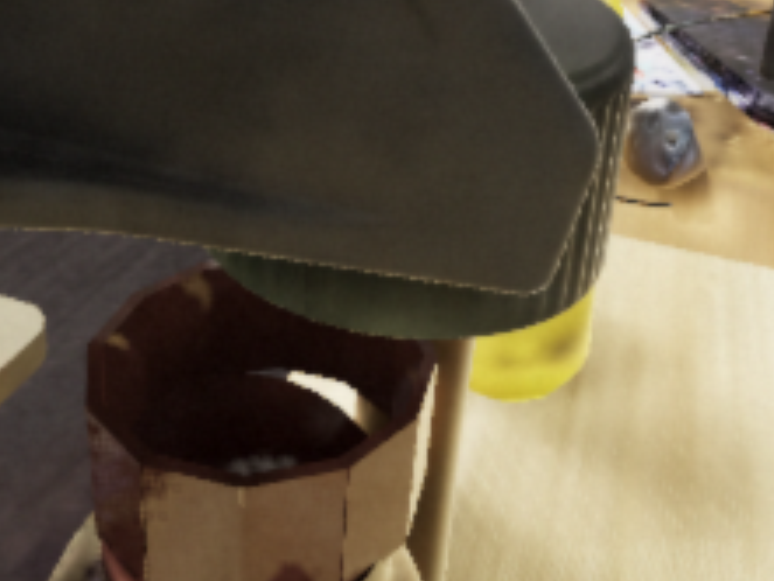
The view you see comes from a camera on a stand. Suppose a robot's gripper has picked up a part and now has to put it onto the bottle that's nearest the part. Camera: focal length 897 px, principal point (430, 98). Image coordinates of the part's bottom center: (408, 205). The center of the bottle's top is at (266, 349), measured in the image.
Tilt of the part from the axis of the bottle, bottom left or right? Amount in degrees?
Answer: right, 1°
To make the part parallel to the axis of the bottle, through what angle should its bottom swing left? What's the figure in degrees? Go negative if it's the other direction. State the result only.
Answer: 1
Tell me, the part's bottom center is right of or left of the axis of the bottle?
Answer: right
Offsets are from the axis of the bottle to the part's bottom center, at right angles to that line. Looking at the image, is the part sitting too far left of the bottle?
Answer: No
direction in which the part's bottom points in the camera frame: [-0.07, 0.91, 0.40]
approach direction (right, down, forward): [-0.09, 0.91, 0.40]
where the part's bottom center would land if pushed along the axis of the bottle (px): (394, 358)
